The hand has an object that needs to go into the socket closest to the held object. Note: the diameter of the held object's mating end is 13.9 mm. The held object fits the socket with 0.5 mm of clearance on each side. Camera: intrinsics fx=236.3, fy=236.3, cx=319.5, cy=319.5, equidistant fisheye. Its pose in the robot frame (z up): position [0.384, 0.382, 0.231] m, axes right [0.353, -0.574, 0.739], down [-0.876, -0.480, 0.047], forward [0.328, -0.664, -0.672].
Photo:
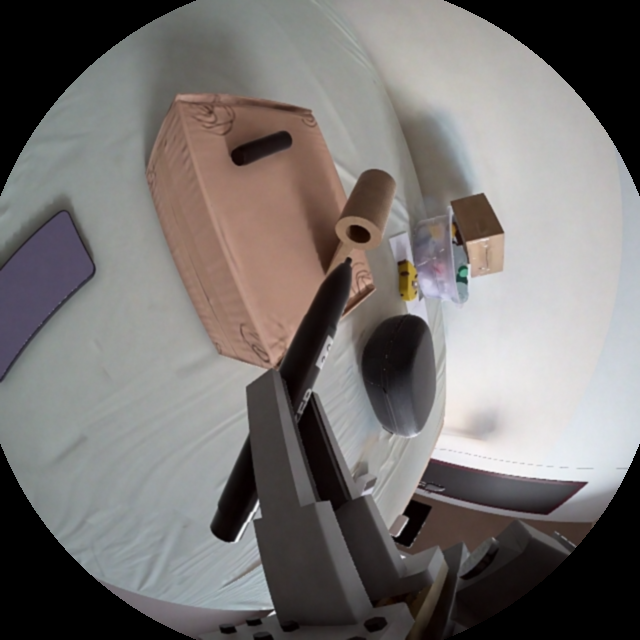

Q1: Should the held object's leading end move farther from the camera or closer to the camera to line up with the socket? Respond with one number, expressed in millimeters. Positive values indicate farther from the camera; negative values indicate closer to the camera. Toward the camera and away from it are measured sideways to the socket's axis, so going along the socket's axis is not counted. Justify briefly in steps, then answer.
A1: Leading end at [350, 257], socket at [358, 234]
Gap along the axis ≈ 23.1 mm
Pushed straight in, it lands at [362, 225]
Its miss has a component of 9.5 px closer to the camera
Scale that way ≈ 1.2 px/mm
Offset = 9.5 / 1.2 = 7.9 mm
So: 7.9
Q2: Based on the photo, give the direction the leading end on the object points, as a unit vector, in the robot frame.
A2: [1.00, -0.06, 0.00]
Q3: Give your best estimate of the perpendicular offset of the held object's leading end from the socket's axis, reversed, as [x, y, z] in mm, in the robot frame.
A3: [0.0, -5.3, -5.9]
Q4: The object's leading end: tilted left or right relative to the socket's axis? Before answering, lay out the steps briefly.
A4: Leading end at [350, 257]
50 mm back along its center line: [308, 349]
If it were straight, that would be at [312, 352]
The difference has a component of 4.8 px left
At about 2.5 px/mm, that's 4.8 / 2.5 = 1.9 mm
Its back end leans asin(1.9 / 50) = 2° that way, so its leading end points right
So: right
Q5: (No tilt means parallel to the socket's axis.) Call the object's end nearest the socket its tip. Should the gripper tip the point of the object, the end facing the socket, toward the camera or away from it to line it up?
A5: Toward the camera
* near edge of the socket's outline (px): [361, 226]
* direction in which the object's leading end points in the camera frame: [0.38, -0.85, 0.37]
